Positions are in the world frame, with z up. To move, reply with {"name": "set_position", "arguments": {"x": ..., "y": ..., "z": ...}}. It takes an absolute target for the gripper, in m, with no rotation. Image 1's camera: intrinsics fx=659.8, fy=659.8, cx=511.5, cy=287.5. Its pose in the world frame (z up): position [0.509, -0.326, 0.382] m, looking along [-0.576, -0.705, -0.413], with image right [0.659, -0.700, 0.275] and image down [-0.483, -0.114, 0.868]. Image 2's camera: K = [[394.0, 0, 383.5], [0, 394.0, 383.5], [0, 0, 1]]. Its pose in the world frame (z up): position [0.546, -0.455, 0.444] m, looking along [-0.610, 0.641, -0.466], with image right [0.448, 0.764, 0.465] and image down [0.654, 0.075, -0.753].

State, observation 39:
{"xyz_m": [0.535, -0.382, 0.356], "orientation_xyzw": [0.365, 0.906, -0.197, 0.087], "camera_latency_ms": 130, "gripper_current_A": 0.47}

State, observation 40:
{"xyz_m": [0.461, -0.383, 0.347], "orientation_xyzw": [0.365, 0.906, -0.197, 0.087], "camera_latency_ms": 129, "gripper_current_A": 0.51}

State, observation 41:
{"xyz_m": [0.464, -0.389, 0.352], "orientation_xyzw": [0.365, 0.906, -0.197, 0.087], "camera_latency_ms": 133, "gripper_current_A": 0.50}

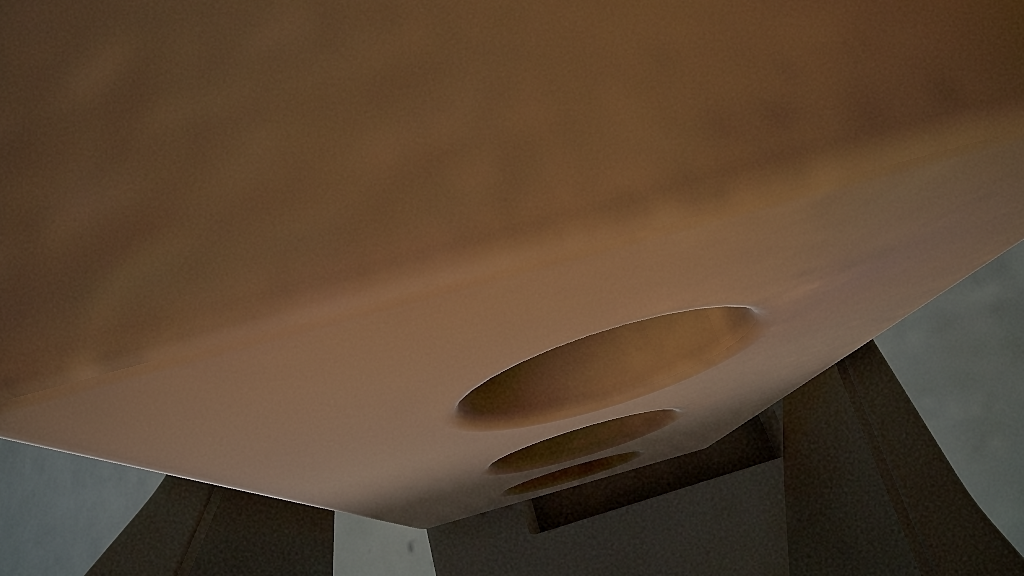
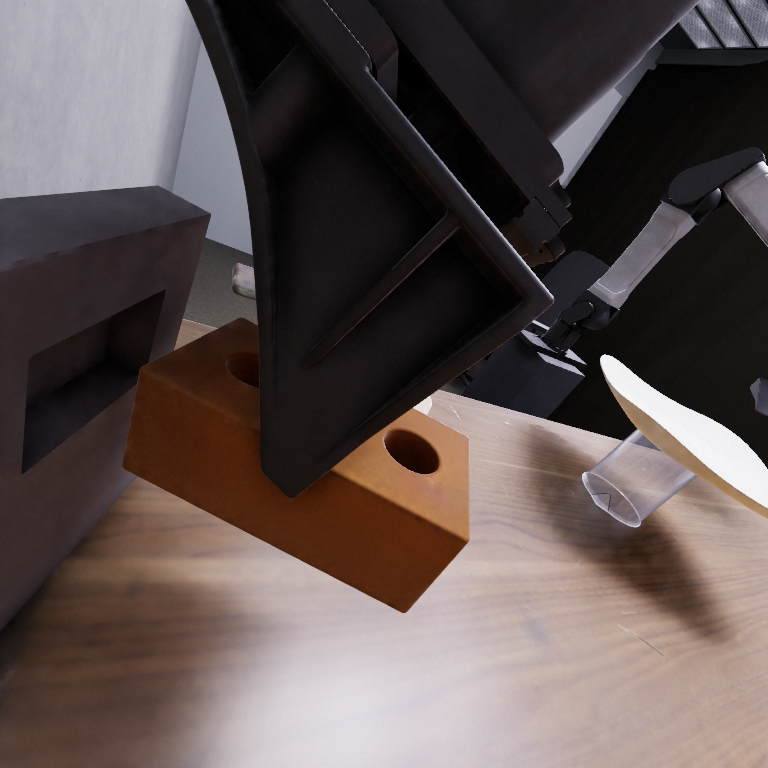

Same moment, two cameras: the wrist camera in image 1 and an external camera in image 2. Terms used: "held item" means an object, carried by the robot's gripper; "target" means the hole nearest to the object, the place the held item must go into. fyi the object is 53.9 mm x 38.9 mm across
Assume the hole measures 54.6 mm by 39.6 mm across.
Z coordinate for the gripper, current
0.352
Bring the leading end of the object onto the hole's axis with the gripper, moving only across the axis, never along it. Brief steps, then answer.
Now at [0.464, -0.389, 0.352]
Move by [0.013, -0.009, 0.004]
x: 0.464 + 0.013 = 0.477
y: -0.389 - 0.009 = -0.398
z: 0.352 + 0.004 = 0.356
Answer: {"name": "set_position", "arguments": {"x": 0.477, "y": -0.398, "z": 0.356}}
